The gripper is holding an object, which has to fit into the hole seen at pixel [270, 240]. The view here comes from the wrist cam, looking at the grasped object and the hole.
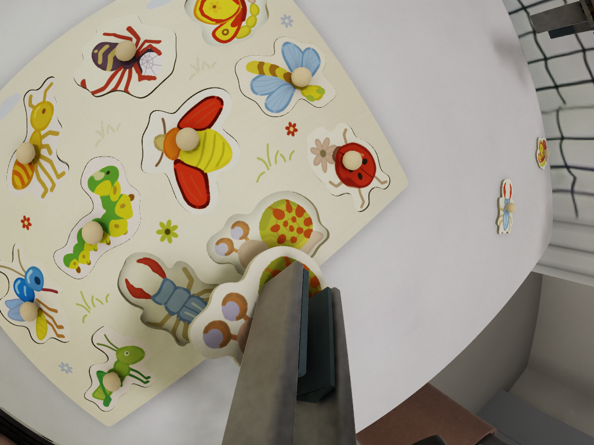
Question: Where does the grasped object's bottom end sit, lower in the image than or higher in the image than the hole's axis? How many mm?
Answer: lower, 23.3 mm

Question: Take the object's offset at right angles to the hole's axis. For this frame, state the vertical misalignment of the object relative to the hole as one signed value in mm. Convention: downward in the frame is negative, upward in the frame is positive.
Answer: -23.3 mm

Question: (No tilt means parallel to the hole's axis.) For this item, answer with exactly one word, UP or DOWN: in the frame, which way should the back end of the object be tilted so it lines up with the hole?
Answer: DOWN

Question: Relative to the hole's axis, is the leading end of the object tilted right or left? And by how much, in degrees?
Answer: left, 17°

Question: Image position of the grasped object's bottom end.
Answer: (271, 313)

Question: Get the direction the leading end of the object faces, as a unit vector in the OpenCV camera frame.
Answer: [-0.60, 0.29, 0.75]

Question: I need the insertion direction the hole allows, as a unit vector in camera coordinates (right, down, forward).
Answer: [-0.36, -0.11, 0.93]

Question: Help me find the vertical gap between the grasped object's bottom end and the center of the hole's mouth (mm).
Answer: 48.0 mm

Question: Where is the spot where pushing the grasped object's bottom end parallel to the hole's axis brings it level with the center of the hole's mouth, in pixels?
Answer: (248, 280)

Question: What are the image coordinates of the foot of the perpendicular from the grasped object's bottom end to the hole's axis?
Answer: (301, 259)
